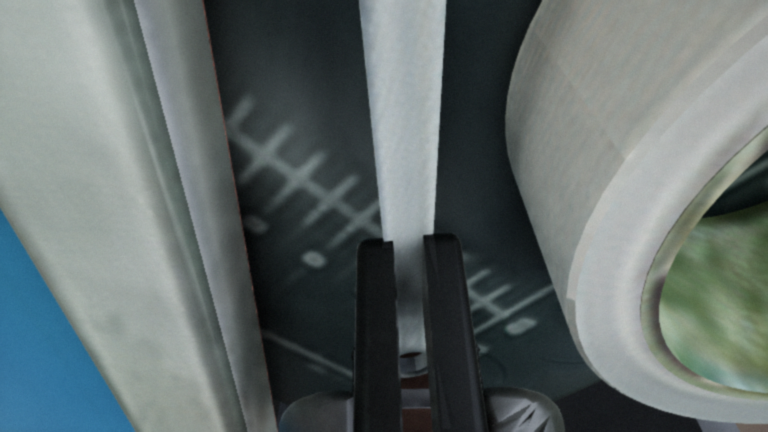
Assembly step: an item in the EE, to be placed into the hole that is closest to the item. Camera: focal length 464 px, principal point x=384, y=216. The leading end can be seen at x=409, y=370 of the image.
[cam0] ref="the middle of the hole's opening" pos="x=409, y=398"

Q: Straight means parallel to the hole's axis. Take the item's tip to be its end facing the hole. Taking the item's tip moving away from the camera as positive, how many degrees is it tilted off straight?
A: 6°

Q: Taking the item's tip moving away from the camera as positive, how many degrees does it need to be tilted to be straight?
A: -6°

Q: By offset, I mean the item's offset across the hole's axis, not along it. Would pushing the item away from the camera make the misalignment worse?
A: Yes

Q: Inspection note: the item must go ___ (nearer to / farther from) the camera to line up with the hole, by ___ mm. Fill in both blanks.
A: Nearer to, 6.7 mm

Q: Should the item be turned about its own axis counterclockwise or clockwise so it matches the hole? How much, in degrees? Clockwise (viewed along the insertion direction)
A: Clockwise, 6°

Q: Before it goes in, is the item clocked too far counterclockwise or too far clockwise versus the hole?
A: counterclockwise

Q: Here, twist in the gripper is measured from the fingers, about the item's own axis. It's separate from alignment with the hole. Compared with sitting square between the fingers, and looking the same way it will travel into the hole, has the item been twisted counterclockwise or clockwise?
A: counterclockwise

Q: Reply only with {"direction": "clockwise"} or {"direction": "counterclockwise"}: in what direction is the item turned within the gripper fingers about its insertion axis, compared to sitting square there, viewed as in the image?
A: {"direction": "counterclockwise"}
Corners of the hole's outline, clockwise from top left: x=377, y=390, x=440, y=389, x=441, y=406, x=377, y=407
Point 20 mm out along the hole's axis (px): x=408, y=354
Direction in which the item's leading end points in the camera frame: [0.05, 0.70, 0.71]
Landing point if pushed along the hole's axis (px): x=409, y=375
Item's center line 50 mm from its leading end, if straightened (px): x=408, y=231
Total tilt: 6°
